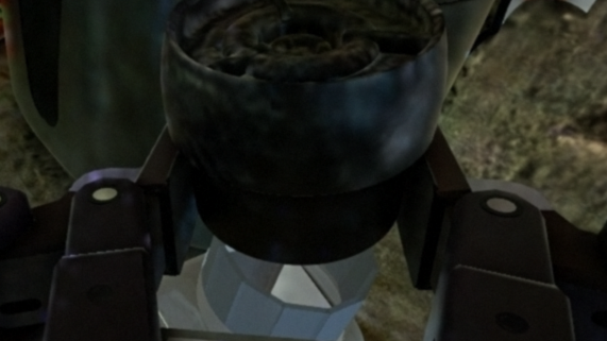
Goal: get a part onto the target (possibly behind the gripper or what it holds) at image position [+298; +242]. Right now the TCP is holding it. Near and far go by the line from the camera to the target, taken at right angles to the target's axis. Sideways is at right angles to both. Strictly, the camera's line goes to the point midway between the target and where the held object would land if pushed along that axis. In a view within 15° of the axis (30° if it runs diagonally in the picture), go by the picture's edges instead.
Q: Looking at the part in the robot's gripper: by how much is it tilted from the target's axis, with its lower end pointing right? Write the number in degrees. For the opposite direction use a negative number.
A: 15
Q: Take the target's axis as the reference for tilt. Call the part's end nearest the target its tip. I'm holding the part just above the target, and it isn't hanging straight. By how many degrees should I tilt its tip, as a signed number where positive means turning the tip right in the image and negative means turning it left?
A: -15°
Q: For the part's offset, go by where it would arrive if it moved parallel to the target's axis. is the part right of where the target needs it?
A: no
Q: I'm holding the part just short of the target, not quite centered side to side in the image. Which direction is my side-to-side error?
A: Leftward.
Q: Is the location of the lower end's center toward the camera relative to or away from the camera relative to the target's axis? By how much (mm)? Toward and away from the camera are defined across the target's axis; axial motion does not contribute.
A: Away, 0.9 mm
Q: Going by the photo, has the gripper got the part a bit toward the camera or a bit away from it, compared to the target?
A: A bit away from the camera, 0.9 mm.
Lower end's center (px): (294, 190)
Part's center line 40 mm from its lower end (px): (301, 26)
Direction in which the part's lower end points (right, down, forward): [0.07, 0.74, 0.66]
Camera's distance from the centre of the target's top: 12.8 cm
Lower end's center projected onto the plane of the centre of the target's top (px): (277, 229)
